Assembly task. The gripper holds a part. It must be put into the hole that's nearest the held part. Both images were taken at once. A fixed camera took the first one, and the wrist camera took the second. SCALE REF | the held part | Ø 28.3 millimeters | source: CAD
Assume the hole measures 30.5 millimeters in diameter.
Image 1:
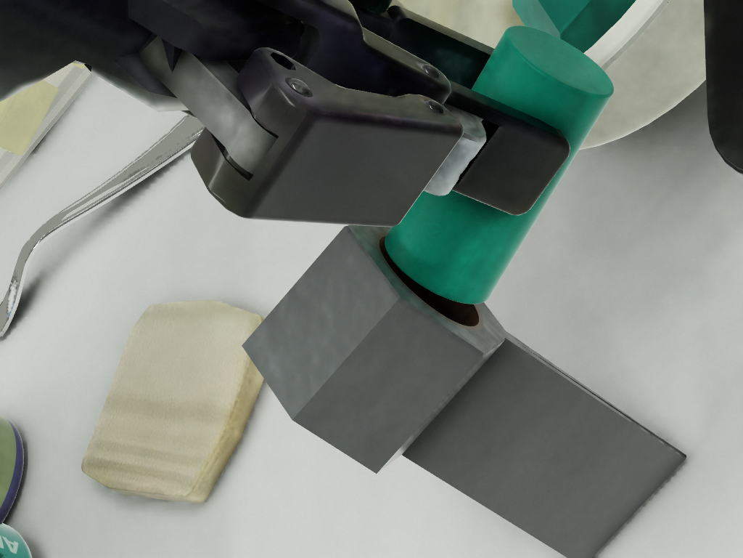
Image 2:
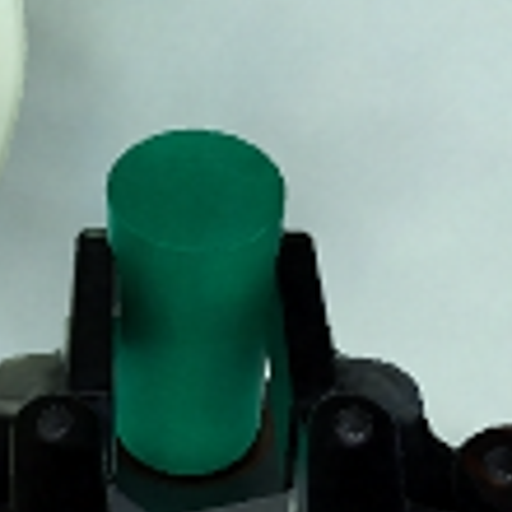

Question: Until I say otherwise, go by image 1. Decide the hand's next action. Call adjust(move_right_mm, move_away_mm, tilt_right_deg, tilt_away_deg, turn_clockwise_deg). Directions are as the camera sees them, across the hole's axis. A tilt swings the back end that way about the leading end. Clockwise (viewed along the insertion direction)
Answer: adjust(0.7, 0.1, 10, 7, 0)
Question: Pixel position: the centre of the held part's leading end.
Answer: x=436, y=268
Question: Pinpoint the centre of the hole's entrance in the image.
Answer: x=429, y=281
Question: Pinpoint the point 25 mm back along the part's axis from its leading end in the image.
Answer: x=487, y=182
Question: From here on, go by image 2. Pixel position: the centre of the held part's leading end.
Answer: x=186, y=411
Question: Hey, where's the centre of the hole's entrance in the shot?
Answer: x=187, y=423
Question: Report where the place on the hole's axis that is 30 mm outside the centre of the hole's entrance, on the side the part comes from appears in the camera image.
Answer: x=192, y=298
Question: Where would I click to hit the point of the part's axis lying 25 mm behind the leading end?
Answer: x=190, y=327
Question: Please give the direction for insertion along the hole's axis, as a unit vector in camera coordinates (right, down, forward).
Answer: [-0.01, 0.88, 0.48]
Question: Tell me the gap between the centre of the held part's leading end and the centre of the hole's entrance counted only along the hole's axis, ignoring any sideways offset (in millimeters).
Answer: 3.6
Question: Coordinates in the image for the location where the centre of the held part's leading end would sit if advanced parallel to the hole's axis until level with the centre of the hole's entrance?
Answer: x=185, y=426
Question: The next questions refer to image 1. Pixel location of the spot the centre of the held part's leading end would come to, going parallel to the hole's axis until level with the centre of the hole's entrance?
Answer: x=427, y=279
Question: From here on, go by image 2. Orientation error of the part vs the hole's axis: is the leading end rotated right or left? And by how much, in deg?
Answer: 0°
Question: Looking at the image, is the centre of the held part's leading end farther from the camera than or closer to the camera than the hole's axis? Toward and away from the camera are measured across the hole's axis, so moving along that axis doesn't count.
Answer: Closer
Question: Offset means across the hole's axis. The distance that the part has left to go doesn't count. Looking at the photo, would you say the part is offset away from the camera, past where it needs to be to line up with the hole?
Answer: No
